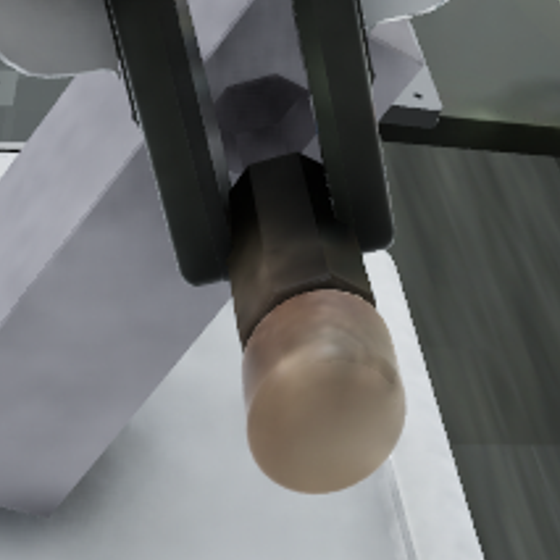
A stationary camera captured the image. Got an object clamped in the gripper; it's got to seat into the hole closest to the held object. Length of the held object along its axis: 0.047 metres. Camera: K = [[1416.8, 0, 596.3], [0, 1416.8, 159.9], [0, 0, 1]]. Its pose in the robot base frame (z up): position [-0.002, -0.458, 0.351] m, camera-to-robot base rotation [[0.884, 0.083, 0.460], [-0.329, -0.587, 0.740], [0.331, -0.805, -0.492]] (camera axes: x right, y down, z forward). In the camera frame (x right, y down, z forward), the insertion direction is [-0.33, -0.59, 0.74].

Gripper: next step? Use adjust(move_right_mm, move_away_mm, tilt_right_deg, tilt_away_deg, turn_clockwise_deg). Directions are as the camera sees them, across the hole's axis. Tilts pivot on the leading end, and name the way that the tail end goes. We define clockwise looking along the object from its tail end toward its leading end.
adjust(0.0, 2.3, 0, 11, 0)
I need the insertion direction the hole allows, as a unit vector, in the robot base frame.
[0.00, 1.00, 0.00]
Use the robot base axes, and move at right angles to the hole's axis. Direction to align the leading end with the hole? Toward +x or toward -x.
+x
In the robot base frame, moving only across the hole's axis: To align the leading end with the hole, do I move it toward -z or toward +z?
-z
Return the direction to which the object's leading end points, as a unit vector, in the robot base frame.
[0.08, 0.98, -0.18]
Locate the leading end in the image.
x=281, y=202
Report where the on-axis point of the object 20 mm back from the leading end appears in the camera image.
x=302, y=285
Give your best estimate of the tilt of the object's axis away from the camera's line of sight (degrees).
28
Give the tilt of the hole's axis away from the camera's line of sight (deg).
36
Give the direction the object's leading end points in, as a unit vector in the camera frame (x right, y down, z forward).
[-0.31, -0.43, 0.85]
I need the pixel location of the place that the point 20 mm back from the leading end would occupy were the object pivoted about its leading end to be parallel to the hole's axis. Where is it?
x=310, y=312
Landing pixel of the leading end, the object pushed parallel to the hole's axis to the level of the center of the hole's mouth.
x=257, y=113
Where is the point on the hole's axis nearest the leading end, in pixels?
x=284, y=216
